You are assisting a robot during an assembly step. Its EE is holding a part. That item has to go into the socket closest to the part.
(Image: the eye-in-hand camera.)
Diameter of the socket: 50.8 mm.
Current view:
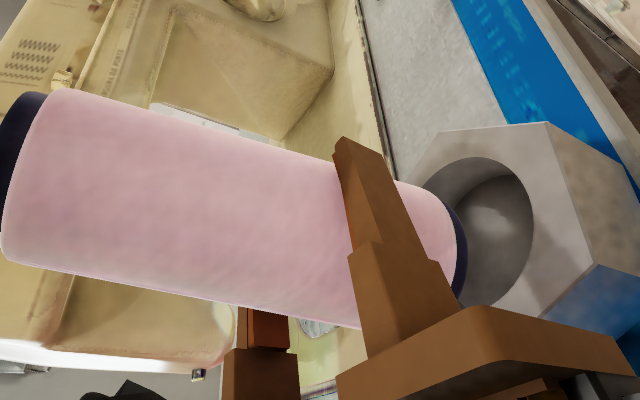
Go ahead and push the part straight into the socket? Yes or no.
No. Move the part 13.1 mm toward the top of the picture and 12.8 mm nearer to the camera. Then push it straight in.

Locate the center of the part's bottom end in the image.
(412, 261)

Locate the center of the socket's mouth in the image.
(456, 232)

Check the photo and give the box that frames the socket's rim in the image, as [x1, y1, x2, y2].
[402, 157, 533, 314]

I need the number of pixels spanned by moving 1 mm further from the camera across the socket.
2.4

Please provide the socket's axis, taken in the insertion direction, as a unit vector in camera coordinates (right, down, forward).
[0.85, 0.24, 0.46]

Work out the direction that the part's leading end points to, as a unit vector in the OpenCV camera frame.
[0.85, 0.25, 0.47]

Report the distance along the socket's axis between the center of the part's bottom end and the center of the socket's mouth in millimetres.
3.4 mm

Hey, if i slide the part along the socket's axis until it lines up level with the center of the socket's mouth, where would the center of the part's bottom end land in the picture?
(419, 263)

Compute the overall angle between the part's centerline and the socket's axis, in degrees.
1 degree
